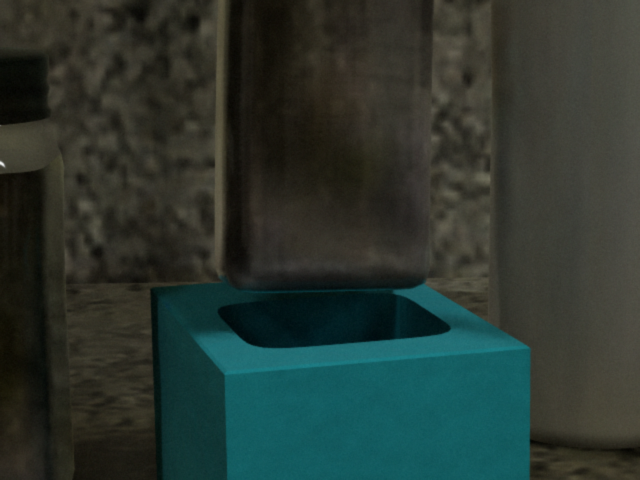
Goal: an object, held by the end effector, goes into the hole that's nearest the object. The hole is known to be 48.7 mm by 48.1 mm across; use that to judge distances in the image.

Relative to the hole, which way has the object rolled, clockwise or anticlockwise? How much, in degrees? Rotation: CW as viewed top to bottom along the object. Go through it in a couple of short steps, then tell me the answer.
Across its bottom, its midline runs from (222, 286) to (414, 282)
Matched to the hole, that would run from (223, 287) to (411, 281)
So it's rolled about 6° clockwise
So: 6° clockwise
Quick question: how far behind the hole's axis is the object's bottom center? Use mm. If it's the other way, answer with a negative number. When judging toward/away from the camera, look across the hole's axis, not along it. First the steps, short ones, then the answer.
Bottom at (319, 284), hole at (330, 318)
Gap along the axis ≈ 8.2 mm
Pushed straight in, it lands at (319, 318)
Its miss has a component of 0.4 px away from the viewer
Scale that way ≈ 0.97 px/mm
Offset = 0.4 / 0.97 = 0.4 mm
So: 0.4
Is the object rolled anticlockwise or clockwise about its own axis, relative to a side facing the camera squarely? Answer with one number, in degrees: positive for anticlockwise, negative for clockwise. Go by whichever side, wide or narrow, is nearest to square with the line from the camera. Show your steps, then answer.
Across its bottom, its midline runs from (222, 286) to (414, 282)
Square to the camera, that would run from (221, 285) to (416, 283)
So it's rolled about 9° anticlockwise
So: 9
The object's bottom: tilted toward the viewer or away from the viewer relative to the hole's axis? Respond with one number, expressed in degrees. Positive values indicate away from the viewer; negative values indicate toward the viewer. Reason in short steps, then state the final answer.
If it were straight, the object would be seen about 78° from end-on
It's seen about 85° from end-on
Its top leans 85 - 78 = 7° away from the viewer, so its bottom points toward the viewer
So: -7
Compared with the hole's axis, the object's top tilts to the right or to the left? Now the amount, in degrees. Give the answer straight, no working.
0°
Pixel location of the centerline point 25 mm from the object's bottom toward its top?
(318, 177)
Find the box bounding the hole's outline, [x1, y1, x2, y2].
[208, 290, 464, 351]
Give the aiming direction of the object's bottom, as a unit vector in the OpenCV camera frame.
[0.01, 1.00, 0.05]
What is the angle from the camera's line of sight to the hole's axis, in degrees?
77
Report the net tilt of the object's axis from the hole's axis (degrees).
7
